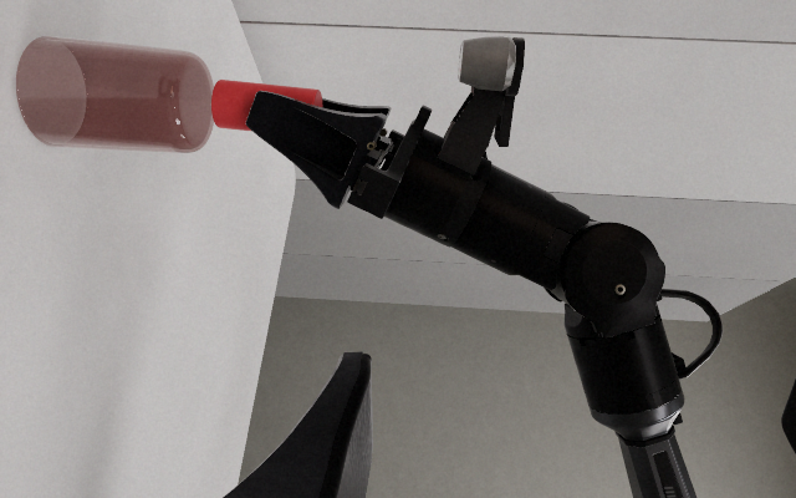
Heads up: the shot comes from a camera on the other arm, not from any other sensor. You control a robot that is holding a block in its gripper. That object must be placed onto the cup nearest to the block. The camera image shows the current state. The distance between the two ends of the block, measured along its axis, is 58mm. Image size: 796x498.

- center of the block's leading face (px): (220,103)
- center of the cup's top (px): (199,104)
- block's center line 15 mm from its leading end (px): (245,106)
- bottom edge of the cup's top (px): (199,149)
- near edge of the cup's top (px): (178,102)
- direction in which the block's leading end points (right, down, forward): [-0.99, -0.11, 0.05]
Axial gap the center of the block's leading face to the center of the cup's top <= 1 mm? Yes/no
no
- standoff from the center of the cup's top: 17.6 mm
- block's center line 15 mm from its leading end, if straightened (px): (245,105)
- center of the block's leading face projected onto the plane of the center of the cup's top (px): (191,101)
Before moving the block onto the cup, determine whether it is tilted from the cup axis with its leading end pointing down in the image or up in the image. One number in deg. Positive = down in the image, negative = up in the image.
-1.1
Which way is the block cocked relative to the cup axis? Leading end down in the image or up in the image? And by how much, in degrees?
up, 1.1 degrees
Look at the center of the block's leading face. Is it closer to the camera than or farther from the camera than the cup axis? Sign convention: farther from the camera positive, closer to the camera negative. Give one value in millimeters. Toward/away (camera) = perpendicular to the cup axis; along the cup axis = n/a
-11.4
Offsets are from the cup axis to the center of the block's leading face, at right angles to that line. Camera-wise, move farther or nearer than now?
Farther
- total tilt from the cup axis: 1.1 degrees
